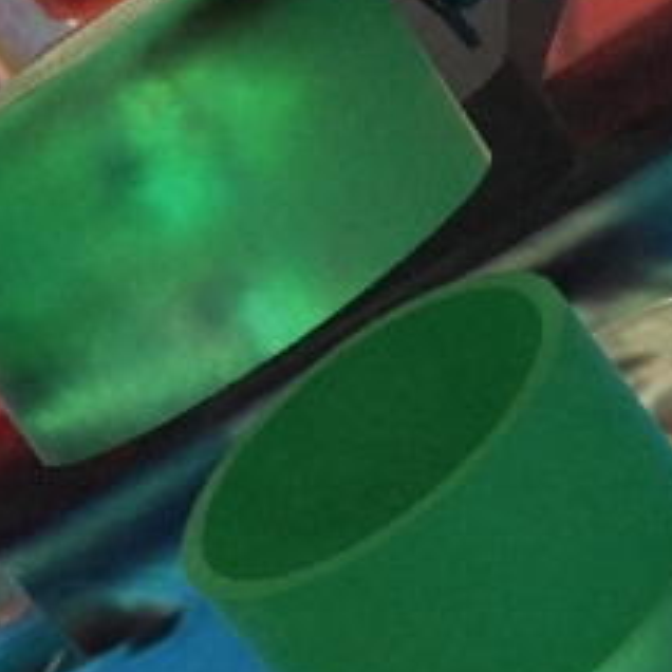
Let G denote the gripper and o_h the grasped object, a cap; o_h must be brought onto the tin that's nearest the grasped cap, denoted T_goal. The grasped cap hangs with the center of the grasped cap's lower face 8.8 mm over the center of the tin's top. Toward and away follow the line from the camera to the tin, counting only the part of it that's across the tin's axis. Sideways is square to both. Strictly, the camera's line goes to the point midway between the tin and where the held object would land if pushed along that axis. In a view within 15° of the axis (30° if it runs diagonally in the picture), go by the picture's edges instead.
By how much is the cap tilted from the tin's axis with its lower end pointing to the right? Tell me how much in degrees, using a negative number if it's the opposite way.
-4
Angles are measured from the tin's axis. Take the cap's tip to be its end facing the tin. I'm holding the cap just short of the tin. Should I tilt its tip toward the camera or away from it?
Away from the camera.
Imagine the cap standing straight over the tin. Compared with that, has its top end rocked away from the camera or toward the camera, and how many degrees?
Away from the camera, 10 degrees.
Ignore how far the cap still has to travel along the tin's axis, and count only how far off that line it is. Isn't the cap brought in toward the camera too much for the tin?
No
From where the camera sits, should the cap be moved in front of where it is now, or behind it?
in front
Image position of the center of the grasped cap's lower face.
(263, 303)
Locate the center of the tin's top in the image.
(368, 429)
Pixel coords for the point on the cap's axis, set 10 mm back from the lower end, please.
(157, 150)
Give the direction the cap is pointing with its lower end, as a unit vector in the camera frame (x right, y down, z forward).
[0.54, 0.78, 0.32]
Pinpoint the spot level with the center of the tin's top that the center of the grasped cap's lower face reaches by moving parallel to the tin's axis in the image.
(358, 419)
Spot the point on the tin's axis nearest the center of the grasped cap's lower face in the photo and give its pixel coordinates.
(273, 312)
